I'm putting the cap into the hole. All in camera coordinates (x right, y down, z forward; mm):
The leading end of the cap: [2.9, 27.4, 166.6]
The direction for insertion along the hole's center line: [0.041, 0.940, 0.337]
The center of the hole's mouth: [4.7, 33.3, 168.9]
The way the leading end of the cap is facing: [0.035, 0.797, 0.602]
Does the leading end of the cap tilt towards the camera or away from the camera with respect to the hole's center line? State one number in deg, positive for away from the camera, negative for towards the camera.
17
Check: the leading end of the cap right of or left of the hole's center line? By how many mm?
1.5 mm left
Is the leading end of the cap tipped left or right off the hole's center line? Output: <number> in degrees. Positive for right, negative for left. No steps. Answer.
0
